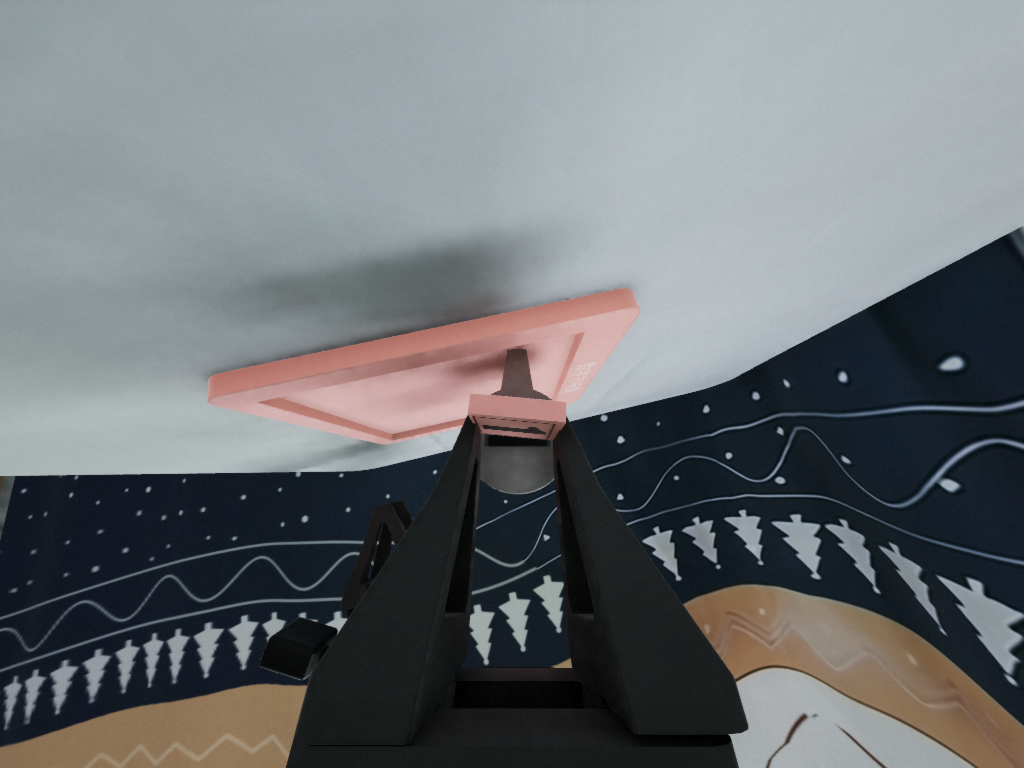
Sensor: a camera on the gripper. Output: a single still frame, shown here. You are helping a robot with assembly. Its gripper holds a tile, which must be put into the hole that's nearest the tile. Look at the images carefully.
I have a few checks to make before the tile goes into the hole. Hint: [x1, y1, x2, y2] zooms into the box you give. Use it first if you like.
[460, 350, 580, 470]
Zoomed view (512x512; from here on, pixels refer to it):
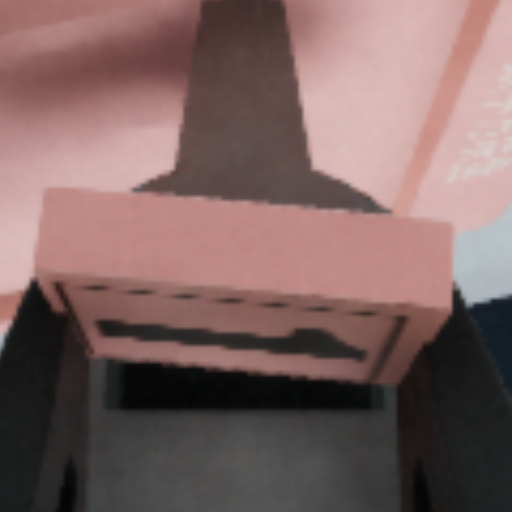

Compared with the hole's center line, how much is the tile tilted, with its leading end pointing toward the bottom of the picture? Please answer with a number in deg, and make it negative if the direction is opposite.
3.8

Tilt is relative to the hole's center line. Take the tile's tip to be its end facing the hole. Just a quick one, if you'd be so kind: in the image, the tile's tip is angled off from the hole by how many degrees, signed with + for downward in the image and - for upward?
+3.8°

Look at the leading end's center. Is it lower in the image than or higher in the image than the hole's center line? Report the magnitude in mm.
higher, 0.4 mm

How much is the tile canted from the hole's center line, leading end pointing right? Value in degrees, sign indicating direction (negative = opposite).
-1.0

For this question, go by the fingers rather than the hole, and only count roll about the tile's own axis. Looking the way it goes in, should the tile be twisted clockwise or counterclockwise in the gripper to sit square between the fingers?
It should be twisted counterclockwise in the gripper.

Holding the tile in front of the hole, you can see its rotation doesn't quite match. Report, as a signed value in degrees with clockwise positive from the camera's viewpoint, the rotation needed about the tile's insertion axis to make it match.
-5.4 degrees

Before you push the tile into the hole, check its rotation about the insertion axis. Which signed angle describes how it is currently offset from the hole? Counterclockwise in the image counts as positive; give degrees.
-5.4°

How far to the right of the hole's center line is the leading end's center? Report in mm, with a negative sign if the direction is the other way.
0.3

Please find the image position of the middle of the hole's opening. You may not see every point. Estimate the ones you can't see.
(243, 375)

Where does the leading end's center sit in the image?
(242, 335)

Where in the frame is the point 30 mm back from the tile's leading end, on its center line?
(244, 245)

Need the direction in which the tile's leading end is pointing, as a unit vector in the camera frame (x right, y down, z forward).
[0.01, 0.35, 0.94]

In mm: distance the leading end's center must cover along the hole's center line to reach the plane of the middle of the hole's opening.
Hard to tell when looking along the axis: probably 24 to 40 mm. A look from the side would help.

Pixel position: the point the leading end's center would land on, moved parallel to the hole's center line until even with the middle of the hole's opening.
(246, 372)
